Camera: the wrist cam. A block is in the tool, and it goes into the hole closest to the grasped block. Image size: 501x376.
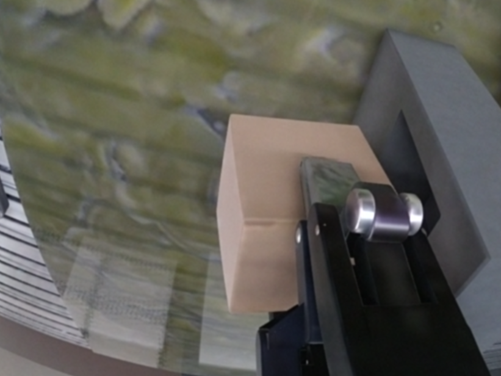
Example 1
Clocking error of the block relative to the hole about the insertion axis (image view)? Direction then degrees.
CCW 4 deg
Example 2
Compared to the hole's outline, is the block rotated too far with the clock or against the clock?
against
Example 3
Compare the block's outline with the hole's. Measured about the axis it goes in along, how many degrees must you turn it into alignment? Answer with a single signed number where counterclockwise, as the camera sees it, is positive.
-4 degrees
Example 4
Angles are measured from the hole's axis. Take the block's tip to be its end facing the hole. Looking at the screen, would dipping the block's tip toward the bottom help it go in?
Yes
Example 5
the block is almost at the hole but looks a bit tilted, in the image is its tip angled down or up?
its tip is angled up.
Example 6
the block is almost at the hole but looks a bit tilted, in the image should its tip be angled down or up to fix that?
its tip should be angled down.
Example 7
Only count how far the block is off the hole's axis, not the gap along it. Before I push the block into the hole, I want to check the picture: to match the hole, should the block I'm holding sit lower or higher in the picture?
higher
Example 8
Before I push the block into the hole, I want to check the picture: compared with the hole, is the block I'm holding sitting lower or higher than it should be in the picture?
lower
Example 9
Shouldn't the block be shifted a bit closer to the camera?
Yes
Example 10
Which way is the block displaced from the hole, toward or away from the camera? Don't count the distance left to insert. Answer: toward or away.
away
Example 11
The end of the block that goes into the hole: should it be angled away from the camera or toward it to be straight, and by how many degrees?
Toward the camera, 9°
